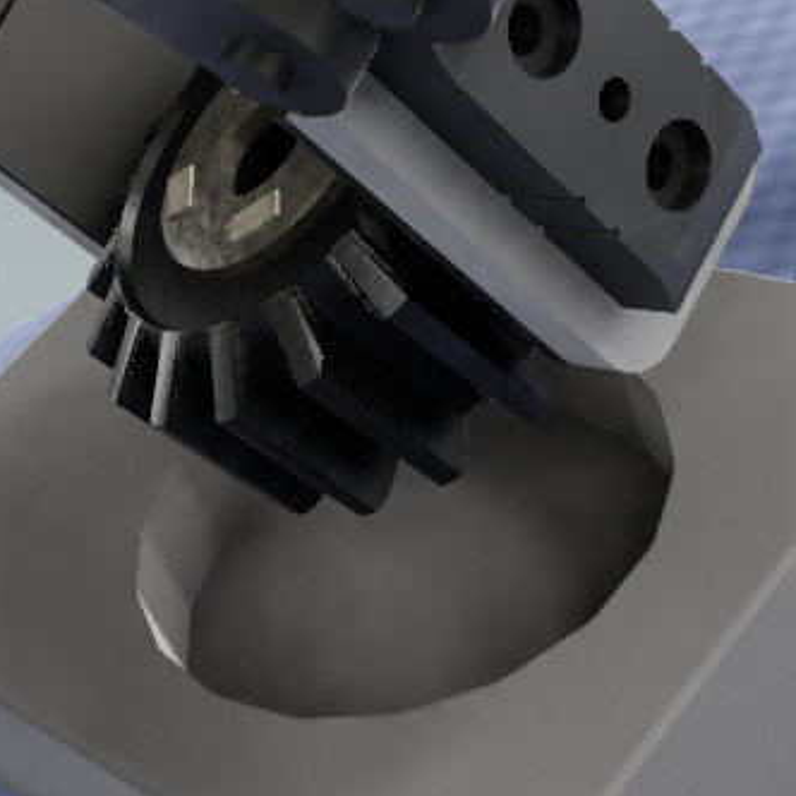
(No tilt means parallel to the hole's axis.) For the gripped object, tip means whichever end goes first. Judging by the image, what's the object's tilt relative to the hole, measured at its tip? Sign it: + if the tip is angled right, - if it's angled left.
24°

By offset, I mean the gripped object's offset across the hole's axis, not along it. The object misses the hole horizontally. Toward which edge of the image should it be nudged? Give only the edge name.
left

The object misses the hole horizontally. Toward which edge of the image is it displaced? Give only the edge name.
right

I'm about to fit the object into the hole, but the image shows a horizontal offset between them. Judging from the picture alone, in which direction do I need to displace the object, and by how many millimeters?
Left, 11.0 mm.

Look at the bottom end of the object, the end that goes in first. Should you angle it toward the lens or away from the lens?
toward

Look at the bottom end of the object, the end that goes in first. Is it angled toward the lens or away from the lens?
away

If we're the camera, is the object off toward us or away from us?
away from us
